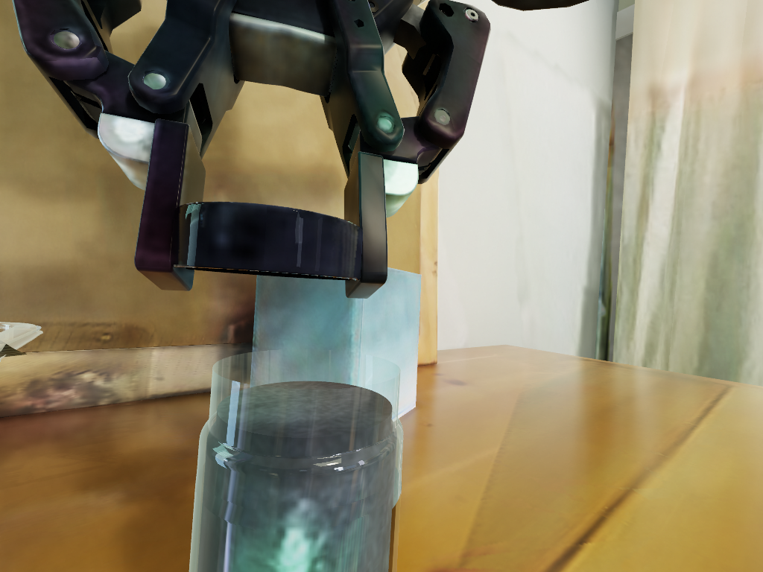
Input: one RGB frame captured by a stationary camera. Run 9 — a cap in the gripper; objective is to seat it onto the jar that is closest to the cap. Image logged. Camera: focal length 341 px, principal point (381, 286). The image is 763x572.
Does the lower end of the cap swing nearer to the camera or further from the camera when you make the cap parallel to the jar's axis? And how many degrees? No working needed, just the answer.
Nearer, 1 deg
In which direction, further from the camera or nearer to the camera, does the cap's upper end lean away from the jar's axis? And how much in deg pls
Nearer, 1 deg
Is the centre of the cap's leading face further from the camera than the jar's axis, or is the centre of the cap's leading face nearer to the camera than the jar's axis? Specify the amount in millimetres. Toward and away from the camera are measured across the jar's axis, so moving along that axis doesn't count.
Further, 14.1 mm
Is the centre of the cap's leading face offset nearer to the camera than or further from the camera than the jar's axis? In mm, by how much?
Further, 14.1 mm
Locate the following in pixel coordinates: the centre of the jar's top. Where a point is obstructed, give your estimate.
(309, 402)
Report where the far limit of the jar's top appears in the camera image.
(306, 380)
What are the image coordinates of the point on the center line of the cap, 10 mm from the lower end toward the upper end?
(275, 235)
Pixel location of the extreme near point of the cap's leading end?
(266, 271)
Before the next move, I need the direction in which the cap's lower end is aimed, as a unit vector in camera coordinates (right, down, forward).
[-0.06, 1.00, -0.01]
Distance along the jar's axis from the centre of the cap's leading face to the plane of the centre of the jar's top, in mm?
28.0 mm
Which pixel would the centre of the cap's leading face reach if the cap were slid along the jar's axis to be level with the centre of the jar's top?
(265, 385)
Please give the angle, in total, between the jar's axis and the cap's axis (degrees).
1 deg
